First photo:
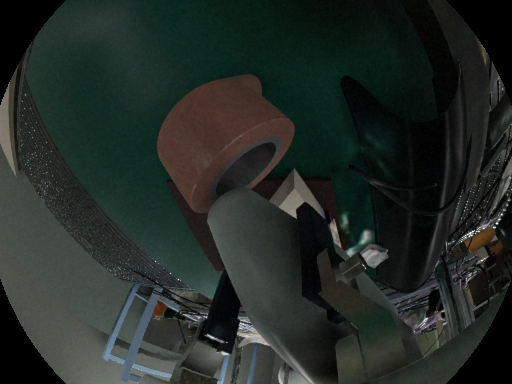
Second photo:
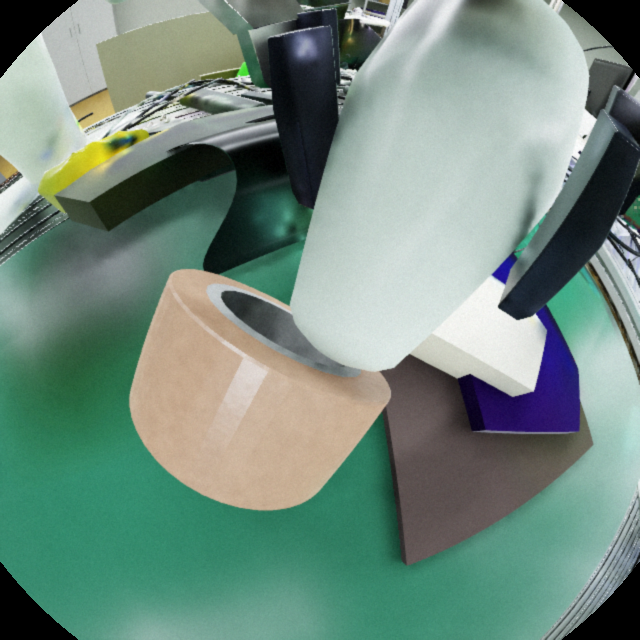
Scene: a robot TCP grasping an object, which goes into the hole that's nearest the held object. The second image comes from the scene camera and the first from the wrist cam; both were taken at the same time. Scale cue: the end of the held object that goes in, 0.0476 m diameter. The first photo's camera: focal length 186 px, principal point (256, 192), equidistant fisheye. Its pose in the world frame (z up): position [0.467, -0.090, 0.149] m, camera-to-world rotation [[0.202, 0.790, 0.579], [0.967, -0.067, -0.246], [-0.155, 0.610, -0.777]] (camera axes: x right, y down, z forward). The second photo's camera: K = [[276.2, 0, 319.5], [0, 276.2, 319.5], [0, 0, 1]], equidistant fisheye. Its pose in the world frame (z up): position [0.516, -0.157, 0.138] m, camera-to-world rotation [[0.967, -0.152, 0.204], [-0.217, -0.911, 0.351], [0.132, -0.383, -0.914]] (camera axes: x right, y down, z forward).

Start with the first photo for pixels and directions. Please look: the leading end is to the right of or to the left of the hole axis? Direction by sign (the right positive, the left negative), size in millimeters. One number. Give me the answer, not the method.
-22.7
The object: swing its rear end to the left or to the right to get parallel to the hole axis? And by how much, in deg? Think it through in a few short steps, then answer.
Leading end at (222, 197)
50 mm back along its center line: (272, 259)
If it were straight, that would be at (273, 259)
The difference has a component of 1.3 px to the left
At about 1.65 px/mm, that's 1.3 / 1.65 = 0.8 mm
Its rear end leans asin(0.8 / 50) = 1° that way, so its leading end points to the right
Answer: Right, 1°
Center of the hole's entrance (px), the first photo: (247, 171)
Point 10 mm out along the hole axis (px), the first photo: (257, 182)
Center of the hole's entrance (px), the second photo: (286, 325)
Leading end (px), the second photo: (329, 354)
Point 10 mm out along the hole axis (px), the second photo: (300, 300)
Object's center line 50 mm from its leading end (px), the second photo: (418, 205)
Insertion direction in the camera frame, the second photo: [-0.50, 0.86, 0.14]
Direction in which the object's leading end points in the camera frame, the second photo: [-0.51, 0.85, 0.15]
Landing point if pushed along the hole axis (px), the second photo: (324, 361)
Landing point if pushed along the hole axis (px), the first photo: (220, 194)
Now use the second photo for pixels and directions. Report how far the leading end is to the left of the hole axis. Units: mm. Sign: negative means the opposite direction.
-16.1
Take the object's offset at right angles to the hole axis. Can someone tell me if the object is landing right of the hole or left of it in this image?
It's landing right of it.
